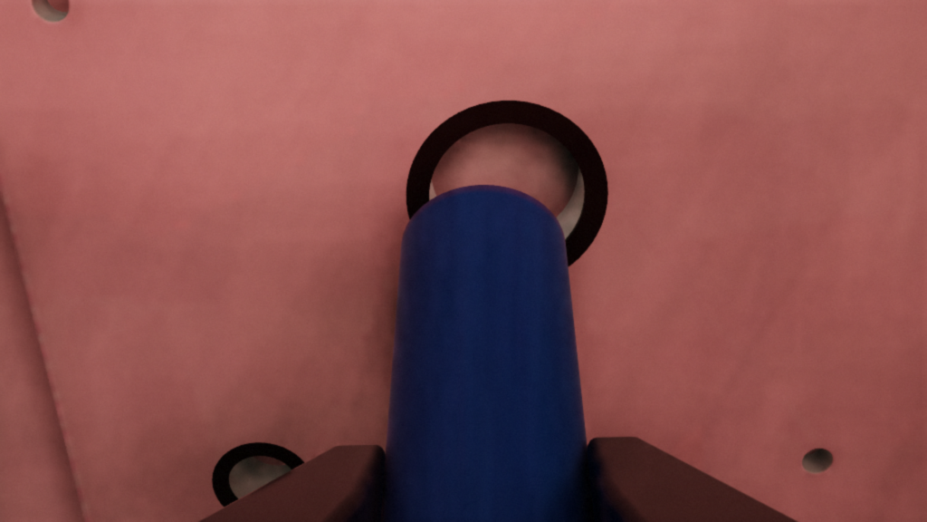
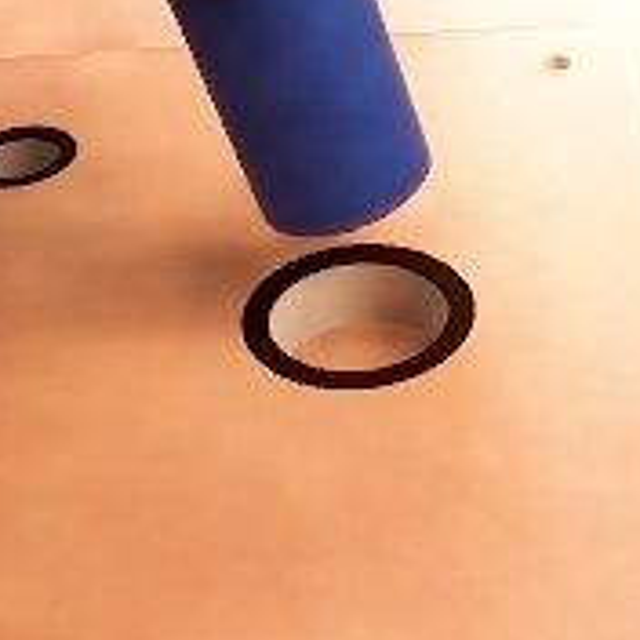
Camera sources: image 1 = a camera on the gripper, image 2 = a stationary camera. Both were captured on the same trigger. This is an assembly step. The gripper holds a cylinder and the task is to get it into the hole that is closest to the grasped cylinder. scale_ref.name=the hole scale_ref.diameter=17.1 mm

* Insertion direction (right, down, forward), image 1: [0.00, -0.44, 0.90]
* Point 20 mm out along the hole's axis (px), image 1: (513, 280)
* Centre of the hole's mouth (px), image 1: (506, 197)
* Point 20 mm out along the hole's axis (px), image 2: (341, 132)
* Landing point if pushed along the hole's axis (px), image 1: (481, 199)
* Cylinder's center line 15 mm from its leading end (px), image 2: (292, 45)
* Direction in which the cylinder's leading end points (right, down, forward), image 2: [0.28, 0.78, 0.57]
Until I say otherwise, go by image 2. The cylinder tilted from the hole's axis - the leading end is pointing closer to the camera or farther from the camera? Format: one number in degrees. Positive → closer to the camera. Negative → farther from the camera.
2
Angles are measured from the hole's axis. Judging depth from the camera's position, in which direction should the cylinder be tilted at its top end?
Toward the camera's position
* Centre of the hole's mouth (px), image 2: (358, 312)
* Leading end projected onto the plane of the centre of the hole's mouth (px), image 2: (357, 294)
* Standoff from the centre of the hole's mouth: 12.6 mm
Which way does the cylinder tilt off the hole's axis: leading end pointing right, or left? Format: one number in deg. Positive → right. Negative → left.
14
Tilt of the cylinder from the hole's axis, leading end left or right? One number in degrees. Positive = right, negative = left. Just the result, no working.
14
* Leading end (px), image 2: (347, 185)
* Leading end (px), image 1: (483, 248)
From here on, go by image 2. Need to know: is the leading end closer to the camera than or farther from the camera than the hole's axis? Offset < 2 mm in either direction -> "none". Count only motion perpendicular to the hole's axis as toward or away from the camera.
Farther
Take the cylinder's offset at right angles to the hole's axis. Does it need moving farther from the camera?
No.
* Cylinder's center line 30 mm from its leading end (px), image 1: (486, 489)
